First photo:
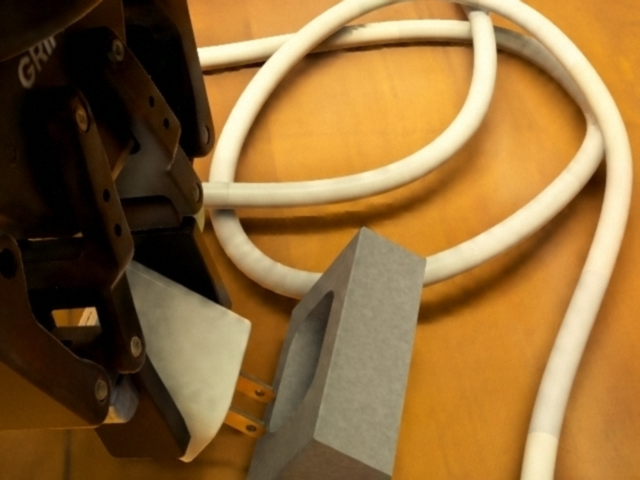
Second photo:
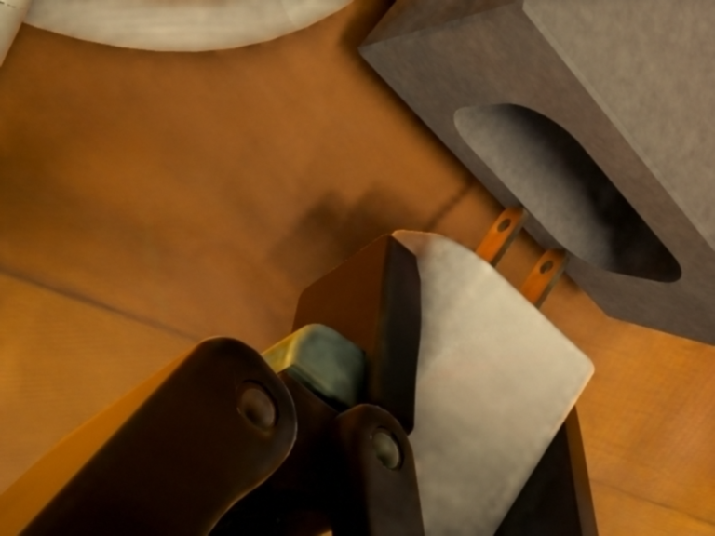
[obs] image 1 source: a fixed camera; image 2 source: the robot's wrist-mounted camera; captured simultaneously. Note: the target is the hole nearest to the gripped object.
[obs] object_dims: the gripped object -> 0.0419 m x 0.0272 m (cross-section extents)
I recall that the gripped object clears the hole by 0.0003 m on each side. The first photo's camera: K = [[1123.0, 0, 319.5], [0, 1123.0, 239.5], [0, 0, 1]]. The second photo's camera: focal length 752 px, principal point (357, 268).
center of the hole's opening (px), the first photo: (301, 359)
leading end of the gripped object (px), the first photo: (269, 415)
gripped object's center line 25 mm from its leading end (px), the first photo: (191, 376)
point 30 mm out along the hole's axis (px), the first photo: (207, 312)
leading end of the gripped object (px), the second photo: (540, 230)
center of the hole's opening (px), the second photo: (564, 197)
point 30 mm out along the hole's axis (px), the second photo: (456, 347)
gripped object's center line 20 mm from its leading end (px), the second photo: (482, 318)
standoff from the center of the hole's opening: 0.2 mm
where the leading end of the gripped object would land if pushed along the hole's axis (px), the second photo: (541, 229)
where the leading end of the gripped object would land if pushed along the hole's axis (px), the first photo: (269, 415)
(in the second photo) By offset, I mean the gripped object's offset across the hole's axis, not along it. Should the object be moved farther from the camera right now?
No
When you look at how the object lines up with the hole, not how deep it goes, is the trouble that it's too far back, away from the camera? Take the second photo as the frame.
Yes
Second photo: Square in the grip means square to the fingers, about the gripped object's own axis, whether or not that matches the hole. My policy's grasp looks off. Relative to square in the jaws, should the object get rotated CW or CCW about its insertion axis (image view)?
CW
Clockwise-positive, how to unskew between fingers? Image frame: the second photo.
+1.6°
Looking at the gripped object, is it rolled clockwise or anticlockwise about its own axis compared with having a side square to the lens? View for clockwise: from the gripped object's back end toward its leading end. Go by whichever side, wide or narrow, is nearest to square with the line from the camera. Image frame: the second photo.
clockwise
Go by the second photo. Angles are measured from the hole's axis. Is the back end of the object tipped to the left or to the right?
right
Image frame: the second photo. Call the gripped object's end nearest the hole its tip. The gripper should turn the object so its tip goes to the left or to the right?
So the tip goes to the right.
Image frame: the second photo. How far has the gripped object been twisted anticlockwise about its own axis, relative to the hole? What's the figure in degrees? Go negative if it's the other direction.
1.0
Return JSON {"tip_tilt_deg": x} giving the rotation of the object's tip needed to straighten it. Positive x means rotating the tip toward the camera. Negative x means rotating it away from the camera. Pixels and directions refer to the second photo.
{"tip_tilt_deg": 1.5}
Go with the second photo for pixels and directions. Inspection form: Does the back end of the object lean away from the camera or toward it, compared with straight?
The back end leans 1.5° toward the camera.
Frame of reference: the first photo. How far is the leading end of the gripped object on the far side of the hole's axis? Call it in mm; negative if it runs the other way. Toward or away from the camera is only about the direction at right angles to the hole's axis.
5.3
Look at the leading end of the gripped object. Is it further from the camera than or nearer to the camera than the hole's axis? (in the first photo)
further
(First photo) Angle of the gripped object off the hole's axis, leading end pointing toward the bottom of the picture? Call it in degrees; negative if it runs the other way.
0.8
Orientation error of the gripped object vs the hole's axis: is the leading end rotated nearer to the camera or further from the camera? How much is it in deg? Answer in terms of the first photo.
2.6° further
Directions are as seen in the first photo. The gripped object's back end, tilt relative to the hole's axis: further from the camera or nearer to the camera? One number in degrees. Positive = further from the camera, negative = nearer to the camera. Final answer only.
-2.6
